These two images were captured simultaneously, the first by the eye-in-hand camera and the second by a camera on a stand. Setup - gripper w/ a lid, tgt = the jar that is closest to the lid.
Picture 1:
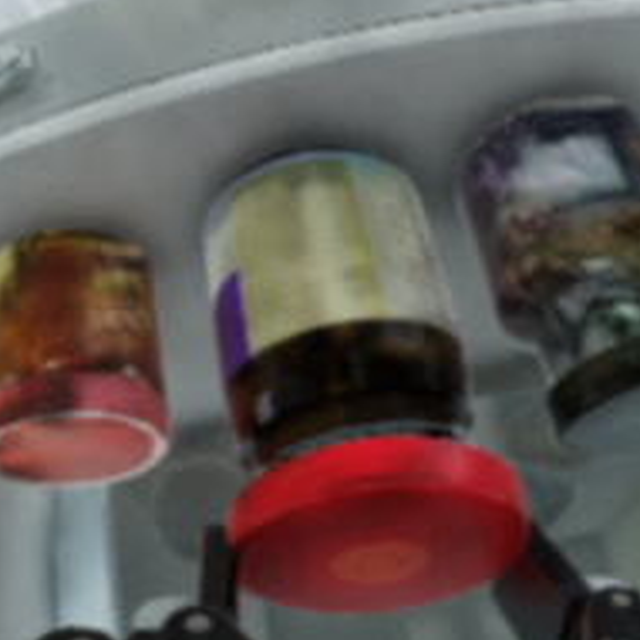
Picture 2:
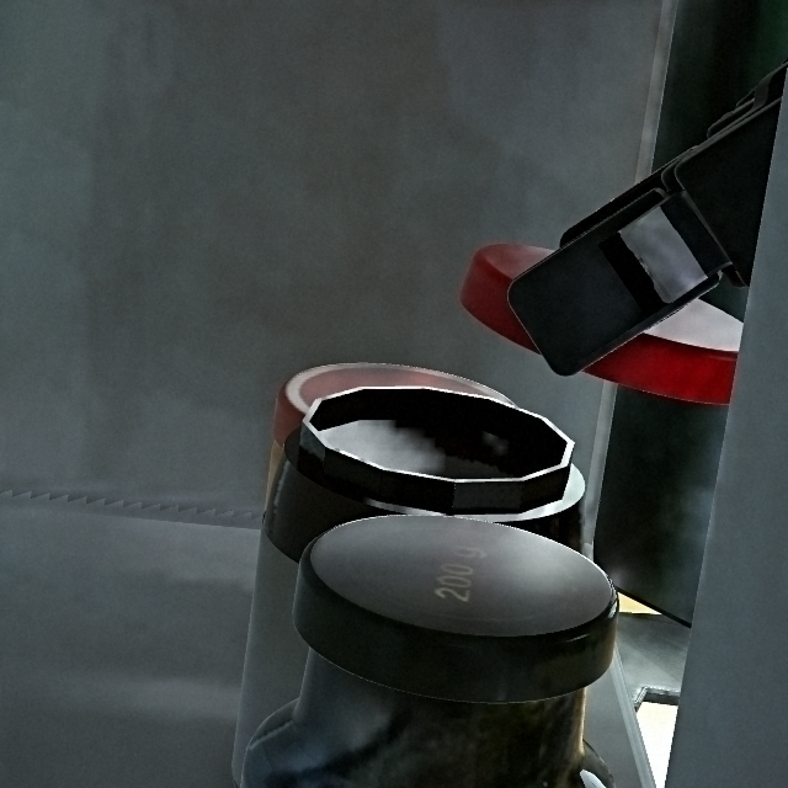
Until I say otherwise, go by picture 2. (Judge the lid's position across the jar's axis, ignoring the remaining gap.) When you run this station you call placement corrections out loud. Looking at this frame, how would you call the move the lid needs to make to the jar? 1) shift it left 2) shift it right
1
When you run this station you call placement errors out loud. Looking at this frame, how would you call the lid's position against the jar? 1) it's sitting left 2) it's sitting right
2
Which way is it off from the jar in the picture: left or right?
Right
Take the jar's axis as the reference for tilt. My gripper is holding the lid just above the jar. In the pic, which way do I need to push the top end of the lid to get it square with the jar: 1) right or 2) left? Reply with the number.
2
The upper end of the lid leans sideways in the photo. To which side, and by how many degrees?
Right, 10°
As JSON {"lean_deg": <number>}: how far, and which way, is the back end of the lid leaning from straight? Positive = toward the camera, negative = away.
{"lean_deg": -5}
